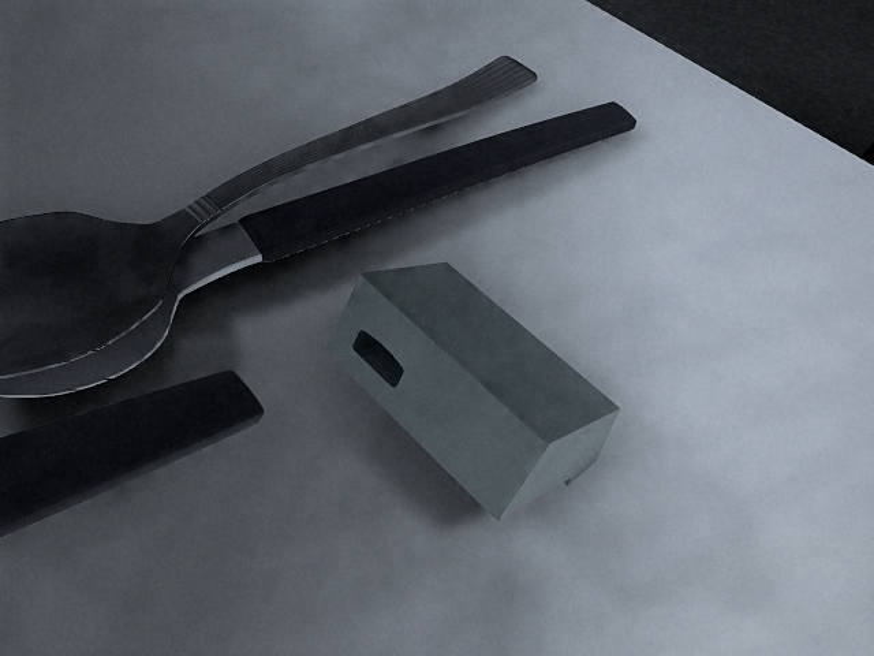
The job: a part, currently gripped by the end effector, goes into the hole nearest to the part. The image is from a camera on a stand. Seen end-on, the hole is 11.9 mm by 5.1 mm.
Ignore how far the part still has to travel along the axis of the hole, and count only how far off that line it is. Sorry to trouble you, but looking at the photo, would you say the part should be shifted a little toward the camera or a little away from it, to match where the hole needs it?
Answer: toward
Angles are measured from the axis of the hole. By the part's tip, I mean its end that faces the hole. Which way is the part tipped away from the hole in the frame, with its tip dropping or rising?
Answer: rising
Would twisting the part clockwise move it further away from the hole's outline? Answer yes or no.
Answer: Yes
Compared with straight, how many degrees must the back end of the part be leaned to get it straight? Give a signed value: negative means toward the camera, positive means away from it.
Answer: -8°
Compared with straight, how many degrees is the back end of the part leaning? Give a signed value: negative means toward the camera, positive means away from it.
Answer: +8°
